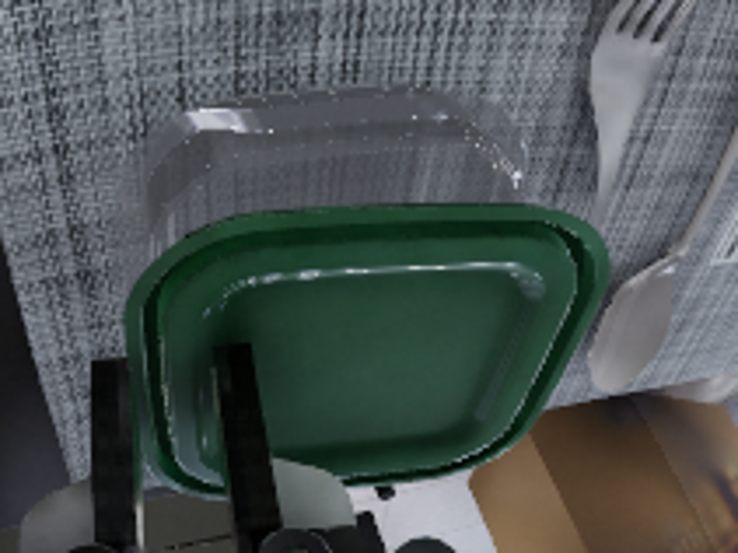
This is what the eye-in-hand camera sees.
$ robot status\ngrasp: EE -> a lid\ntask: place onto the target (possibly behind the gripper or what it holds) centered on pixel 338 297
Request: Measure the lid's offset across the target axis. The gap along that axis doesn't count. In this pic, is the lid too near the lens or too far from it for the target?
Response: Too near
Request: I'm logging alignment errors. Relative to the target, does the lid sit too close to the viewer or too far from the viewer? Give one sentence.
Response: It sits too close to the viewer.
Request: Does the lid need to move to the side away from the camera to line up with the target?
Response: Yes
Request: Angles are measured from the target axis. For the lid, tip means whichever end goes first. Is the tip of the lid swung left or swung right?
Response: It's swung right.
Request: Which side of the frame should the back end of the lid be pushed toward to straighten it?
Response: Right
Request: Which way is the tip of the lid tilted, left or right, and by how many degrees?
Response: Right, 7 degrees
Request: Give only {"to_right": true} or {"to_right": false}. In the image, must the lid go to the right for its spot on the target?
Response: {"to_right": true}
